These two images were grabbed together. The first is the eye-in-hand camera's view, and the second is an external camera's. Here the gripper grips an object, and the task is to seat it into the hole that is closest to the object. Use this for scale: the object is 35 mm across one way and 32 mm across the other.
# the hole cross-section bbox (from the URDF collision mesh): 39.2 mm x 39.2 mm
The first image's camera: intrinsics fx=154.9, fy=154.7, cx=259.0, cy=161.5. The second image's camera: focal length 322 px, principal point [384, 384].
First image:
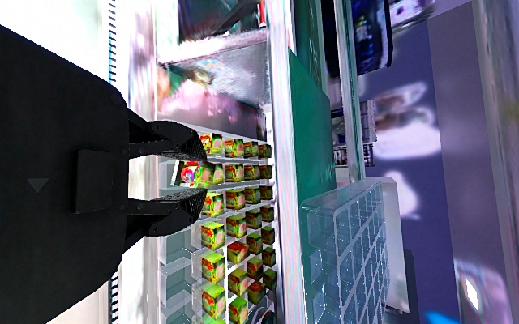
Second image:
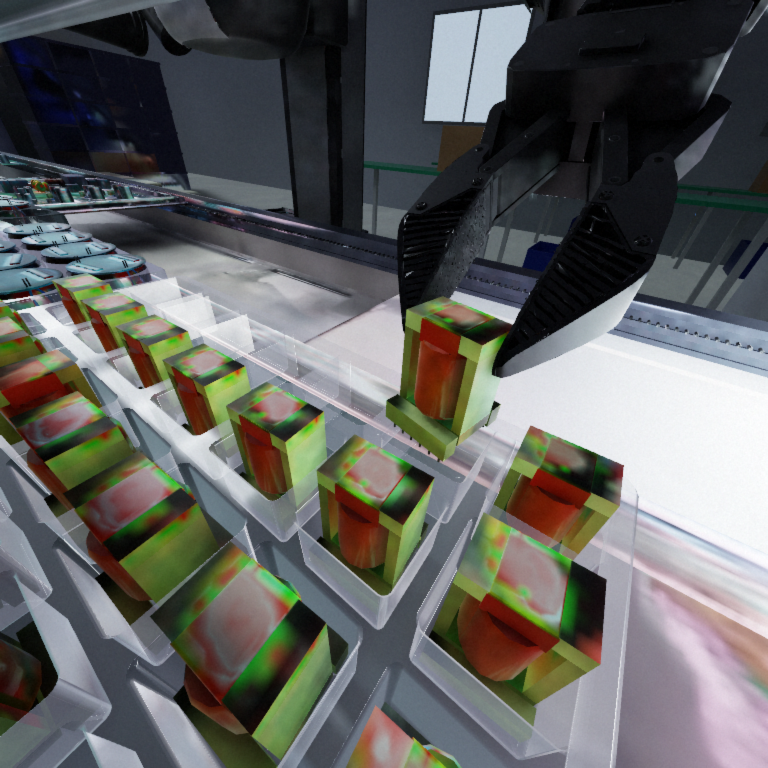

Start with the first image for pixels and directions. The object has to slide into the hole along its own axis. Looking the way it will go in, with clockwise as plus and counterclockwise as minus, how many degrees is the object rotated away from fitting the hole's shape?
+12.1°

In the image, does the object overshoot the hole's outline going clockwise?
Yes.

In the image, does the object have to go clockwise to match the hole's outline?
No.

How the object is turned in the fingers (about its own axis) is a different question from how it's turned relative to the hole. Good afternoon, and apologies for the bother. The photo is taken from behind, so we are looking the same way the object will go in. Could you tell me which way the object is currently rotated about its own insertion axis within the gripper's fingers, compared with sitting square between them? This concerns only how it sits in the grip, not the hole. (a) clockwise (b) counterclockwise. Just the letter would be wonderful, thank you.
a

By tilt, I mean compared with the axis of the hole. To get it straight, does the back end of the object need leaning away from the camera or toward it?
Toward the camera

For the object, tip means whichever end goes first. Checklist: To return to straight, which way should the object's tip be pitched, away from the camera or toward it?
The tip should be pitched 1.8° away from the camera.

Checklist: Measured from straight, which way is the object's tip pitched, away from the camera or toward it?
The tip is pitched 1.8° toward the camera.

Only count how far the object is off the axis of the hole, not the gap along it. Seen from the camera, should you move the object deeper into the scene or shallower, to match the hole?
Shallower

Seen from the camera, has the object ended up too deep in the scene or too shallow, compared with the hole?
Too deep
